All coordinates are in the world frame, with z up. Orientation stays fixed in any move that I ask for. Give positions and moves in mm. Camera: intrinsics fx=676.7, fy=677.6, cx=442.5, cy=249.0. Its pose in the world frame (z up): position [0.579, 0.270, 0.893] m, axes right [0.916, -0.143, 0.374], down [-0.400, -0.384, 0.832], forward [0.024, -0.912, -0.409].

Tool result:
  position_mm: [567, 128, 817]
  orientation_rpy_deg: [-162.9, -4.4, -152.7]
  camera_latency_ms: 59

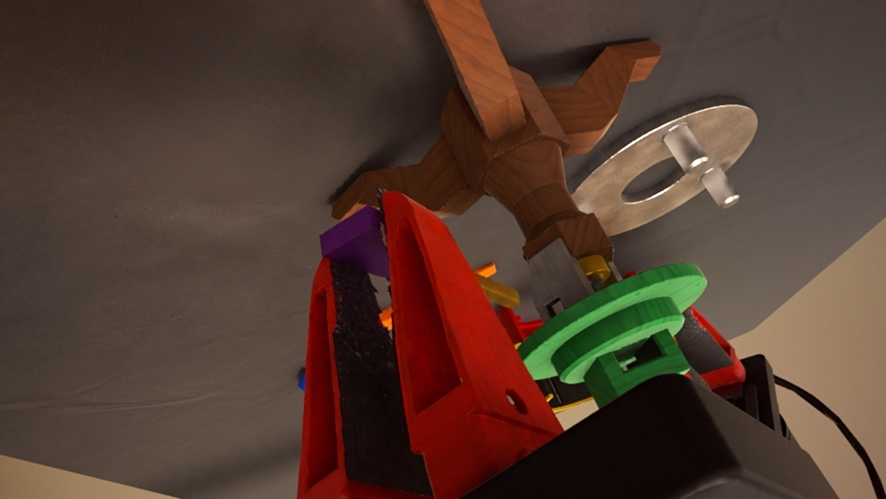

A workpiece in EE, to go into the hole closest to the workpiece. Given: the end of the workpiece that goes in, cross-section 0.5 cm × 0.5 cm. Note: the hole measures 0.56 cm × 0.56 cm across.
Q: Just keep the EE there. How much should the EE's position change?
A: [0, 0, 0]
